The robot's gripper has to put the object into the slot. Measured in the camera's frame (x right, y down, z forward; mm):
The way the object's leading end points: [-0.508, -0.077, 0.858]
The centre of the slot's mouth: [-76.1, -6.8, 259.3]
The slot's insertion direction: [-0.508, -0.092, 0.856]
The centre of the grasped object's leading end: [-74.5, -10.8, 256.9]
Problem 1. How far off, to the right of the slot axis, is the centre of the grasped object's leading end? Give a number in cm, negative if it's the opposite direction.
0.04

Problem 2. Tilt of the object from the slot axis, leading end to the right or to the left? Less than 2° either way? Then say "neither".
neither

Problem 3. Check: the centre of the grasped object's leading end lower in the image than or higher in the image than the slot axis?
higher

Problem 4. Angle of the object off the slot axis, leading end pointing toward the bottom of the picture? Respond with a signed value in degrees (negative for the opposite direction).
1
